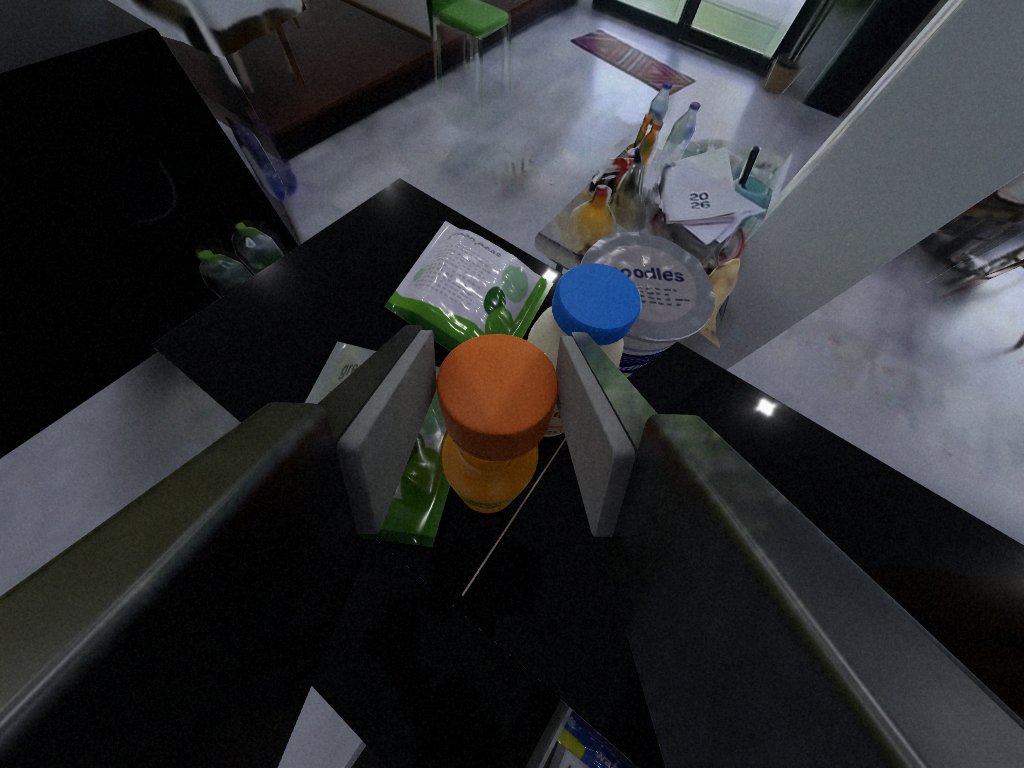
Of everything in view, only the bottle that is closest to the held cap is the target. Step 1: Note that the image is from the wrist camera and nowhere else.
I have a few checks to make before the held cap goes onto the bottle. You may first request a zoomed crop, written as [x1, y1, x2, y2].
[390, 350, 580, 540]
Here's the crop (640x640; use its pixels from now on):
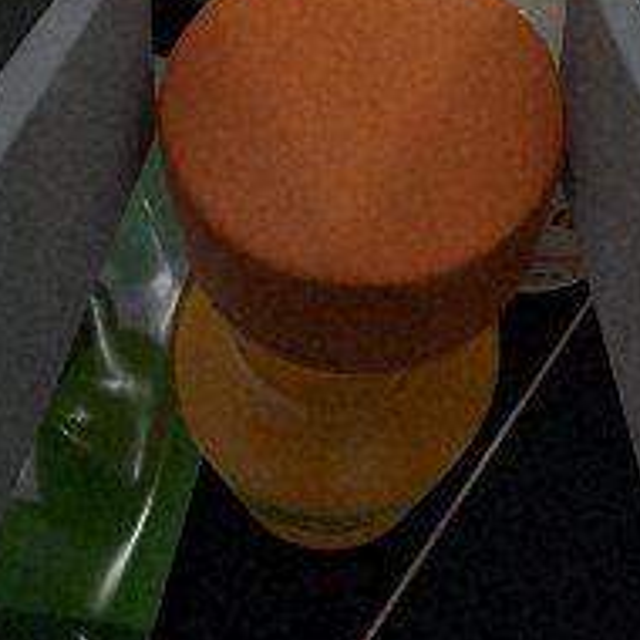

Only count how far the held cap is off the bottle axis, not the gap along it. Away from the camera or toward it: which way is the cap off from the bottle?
toward

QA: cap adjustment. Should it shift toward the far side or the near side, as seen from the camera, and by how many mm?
Far side, 1.9 mm

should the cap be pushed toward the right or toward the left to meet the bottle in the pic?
toward the left

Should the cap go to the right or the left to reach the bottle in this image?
The left

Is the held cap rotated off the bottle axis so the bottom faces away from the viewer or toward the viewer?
Toward

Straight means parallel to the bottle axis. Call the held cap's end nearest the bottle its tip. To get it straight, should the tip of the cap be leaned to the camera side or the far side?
Lean it 8° to the far side.

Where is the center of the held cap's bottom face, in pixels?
[360, 202]

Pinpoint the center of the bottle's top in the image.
[340, 265]

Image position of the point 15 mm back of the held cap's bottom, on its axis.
[364, 114]

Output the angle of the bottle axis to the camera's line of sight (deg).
16°

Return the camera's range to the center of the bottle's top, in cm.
12.4 cm

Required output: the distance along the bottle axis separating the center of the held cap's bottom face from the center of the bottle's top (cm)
2.67 cm

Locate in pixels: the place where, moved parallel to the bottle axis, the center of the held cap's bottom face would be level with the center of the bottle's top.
[353, 282]

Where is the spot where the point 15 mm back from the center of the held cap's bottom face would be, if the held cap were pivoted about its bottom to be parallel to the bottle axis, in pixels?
[367, 137]

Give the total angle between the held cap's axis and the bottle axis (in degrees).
8°
